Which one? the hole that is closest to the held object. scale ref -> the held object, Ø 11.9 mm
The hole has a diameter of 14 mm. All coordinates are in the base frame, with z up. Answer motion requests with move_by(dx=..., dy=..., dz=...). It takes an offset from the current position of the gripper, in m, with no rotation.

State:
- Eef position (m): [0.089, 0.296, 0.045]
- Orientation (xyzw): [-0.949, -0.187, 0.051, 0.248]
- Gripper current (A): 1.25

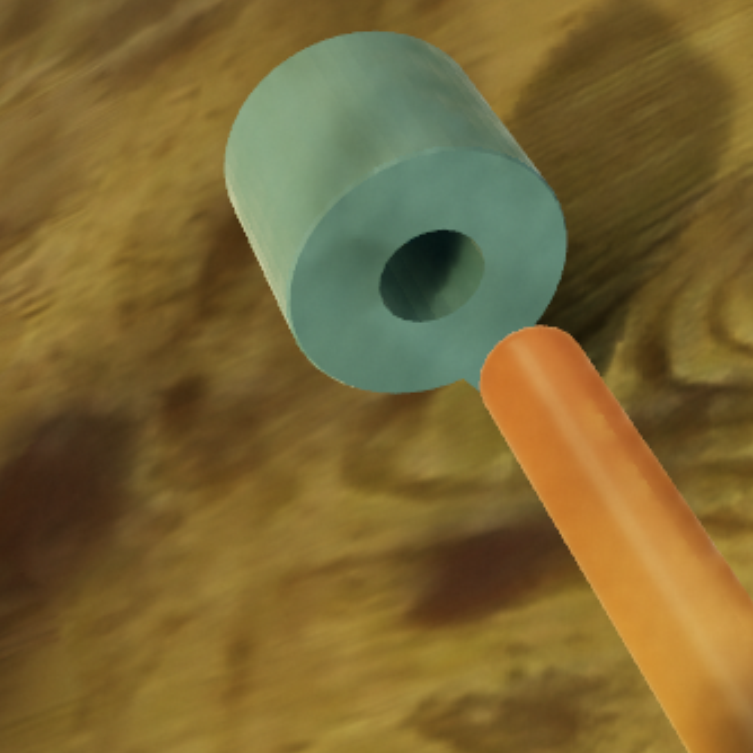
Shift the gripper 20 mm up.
move_by(dx=0.000, dy=0.000, dz=0.020)
